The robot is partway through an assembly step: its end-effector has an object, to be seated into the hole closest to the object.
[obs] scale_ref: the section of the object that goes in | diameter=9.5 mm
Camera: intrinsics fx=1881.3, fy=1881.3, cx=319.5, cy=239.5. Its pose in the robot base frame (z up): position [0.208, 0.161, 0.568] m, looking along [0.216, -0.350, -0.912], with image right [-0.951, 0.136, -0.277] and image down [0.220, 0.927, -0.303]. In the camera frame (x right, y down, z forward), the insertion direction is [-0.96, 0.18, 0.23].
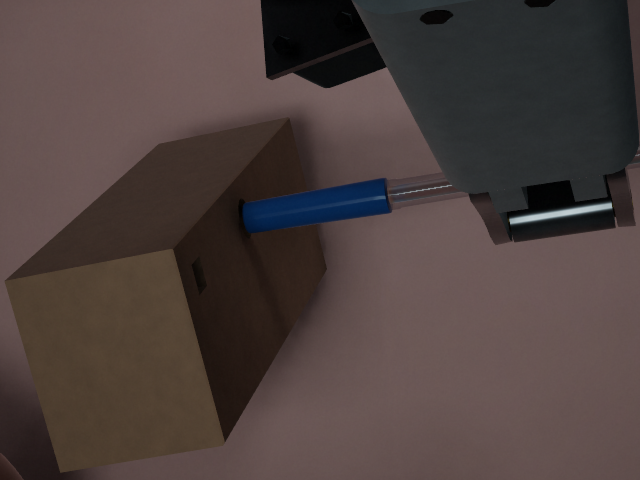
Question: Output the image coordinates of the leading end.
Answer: (245, 218)
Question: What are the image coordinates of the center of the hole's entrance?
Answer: (245, 218)
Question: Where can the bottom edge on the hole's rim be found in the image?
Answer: (248, 238)
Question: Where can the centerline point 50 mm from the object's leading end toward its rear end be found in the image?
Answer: (421, 189)
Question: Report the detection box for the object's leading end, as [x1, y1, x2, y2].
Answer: [241, 202, 250, 234]
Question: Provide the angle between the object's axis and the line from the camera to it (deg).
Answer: 75.3°
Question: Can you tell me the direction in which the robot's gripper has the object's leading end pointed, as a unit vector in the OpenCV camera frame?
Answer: [-0.96, 0.15, 0.22]
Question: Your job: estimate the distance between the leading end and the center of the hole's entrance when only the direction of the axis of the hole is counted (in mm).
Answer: 2.1 mm
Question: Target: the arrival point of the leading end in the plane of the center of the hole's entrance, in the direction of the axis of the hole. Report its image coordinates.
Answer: (238, 219)
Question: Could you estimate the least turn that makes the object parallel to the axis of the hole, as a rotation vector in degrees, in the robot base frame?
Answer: [0, 1, 1]
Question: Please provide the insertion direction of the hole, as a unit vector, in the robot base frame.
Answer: [1.00, -0.04, 0.00]
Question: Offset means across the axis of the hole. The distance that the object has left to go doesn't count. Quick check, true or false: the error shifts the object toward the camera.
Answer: True
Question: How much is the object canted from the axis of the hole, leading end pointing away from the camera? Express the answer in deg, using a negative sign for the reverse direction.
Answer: -0.7
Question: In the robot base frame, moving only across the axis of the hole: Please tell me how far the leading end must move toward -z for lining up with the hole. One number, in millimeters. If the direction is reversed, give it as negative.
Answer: 6.2
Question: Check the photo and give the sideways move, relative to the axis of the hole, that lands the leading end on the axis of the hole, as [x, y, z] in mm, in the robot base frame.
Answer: [-0.1, -2.5, -6.2]
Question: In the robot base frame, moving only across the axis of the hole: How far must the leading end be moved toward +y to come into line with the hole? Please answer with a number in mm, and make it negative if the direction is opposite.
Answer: -2.5
